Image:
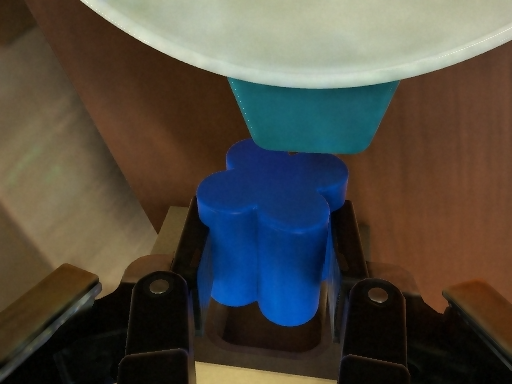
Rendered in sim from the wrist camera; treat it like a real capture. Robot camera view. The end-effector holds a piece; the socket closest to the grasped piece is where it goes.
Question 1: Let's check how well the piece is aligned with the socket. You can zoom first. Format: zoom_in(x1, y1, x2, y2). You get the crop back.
zoom_in(110, 114, 380, 384)
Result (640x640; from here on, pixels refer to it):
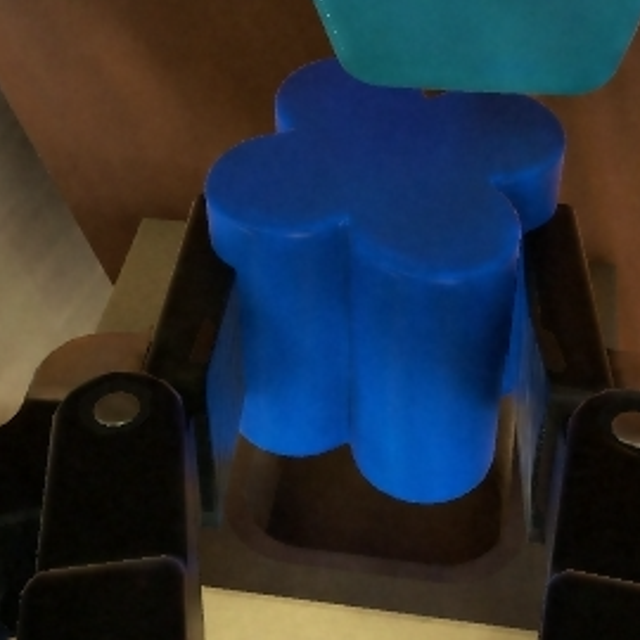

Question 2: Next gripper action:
Twist the piece 15° counterclockwise, as seen from its rear end. Then slide it straight in.

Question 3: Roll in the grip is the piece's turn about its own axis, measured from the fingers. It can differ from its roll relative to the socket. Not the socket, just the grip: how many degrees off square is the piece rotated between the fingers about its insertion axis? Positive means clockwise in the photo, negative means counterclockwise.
21°

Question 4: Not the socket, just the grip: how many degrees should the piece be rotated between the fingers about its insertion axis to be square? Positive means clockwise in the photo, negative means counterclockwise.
-21°

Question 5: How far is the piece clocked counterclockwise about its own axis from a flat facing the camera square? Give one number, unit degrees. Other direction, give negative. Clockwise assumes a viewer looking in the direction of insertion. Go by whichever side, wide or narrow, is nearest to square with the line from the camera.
-21

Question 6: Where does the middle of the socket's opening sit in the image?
(384, 446)

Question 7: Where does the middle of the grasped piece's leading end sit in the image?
(384, 378)

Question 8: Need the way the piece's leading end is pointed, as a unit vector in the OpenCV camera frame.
[0.01, 0.76, 0.65]

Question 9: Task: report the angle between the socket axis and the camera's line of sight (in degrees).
37°

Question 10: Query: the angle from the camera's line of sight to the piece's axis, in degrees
40°

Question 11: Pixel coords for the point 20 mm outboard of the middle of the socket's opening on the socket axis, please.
(386, 355)

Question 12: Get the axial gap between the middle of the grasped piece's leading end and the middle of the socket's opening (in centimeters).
1.47 cm

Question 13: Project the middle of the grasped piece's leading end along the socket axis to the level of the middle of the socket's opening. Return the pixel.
(383, 444)

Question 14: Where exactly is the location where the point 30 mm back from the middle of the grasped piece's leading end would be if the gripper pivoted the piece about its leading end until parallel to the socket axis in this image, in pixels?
(389, 216)
